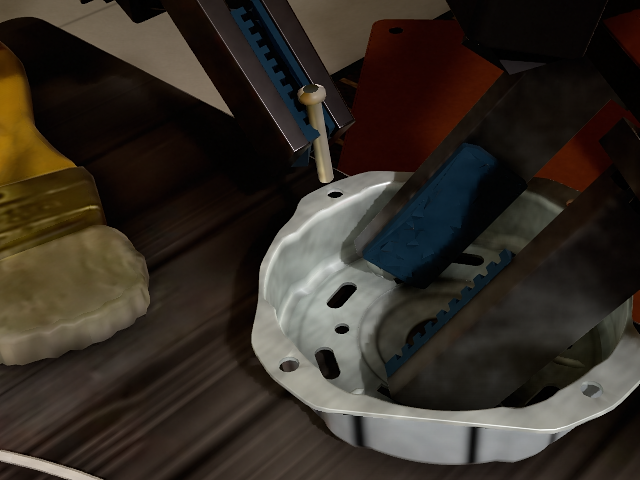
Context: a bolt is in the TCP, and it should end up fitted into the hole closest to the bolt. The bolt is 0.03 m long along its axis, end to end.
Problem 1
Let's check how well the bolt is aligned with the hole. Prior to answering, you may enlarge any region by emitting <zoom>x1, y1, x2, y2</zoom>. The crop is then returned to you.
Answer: <zoom>240, 80, 380, 220</zoom>
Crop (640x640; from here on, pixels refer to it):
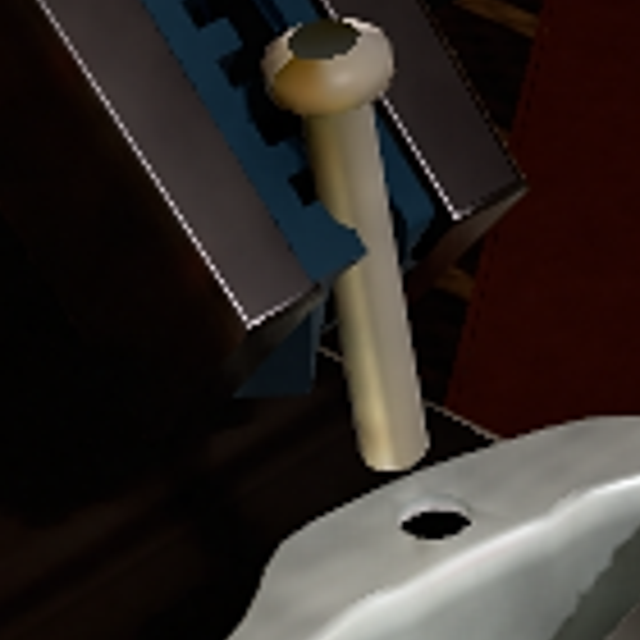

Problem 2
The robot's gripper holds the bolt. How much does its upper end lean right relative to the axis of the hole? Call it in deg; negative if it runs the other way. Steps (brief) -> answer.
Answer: Lower end at (395, 456)
30 mm back along its center line: (323, 42)
If it were straight, that would be at (363, 23)
The difference has a component of 41.5 px left
At about 17.75 px/mm, that's 41.5 / 17.75 = 2.3 mm
Its upper end leans asin(2.3 / 30) = 4° that way, so its lower end points right
Answer: -4

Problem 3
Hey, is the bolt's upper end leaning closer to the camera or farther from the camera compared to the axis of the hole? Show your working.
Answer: Lower end at (395, 456)
30 mm back along its center line: (323, 42)
If it were straight, that would be at (363, 23)
The difference has a component of 13.9 px closer to the camera
At about 8.82 px/mm, that's 13.9 / 8.82 = 1.6 mm
Its upper end leans asin(1.6 / 30) = 3° that way, so its lower end points farther from the camera
Answer: Closer

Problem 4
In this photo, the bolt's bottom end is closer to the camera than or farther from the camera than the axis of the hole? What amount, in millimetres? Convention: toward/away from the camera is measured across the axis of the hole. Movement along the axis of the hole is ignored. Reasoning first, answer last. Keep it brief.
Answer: Lower end at (395, 456), hole at (434, 516)
Gap along the axis ≈ 2.9 mm
Pushed straight in, it lands at (398, 494)
Its miss has a component of 24.6 px farther from the camera
Scale that way ≈ 9.6 px/mm
Offset = 24.6 / 9.6 = 2.6 mm
Answer: Farther, 2.6 mm
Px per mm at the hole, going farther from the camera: 9.7
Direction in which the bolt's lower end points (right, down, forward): [0.14, 0.73, 0.67]
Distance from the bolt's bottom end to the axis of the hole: 3.3 mm
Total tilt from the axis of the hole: 5°
